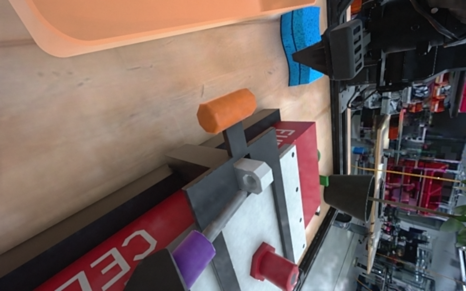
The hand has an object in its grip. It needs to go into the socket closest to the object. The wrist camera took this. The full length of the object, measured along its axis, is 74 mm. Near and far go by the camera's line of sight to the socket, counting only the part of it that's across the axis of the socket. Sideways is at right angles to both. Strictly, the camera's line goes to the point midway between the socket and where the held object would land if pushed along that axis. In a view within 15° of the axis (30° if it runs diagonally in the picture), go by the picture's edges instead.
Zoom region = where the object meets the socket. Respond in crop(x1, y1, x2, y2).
crop(200, 140, 300, 240)
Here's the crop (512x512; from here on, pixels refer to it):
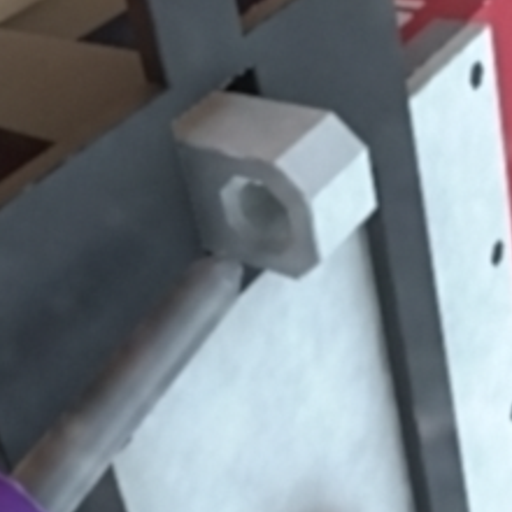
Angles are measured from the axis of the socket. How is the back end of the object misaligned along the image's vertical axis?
Tilted down
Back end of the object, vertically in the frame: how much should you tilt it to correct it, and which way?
6.6°, up
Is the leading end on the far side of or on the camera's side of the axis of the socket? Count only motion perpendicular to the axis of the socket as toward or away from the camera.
camera's side
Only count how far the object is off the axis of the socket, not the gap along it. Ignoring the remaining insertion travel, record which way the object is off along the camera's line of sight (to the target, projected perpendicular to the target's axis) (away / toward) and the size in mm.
Toward, 0.7 mm
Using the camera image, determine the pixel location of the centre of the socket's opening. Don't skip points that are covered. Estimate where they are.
(257, 216)
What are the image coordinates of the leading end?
(231, 260)
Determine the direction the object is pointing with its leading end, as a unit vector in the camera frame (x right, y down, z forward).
[0.58, -0.51, 0.64]
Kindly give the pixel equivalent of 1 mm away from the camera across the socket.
5.3
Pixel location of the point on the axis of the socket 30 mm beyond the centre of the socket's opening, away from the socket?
(70, 385)
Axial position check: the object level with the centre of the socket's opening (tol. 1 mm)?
no
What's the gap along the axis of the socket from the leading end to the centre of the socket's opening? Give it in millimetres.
7.1 mm
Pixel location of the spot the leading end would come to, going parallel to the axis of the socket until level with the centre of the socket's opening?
(270, 225)
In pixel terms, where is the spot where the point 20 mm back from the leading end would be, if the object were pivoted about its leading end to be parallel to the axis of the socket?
(104, 378)
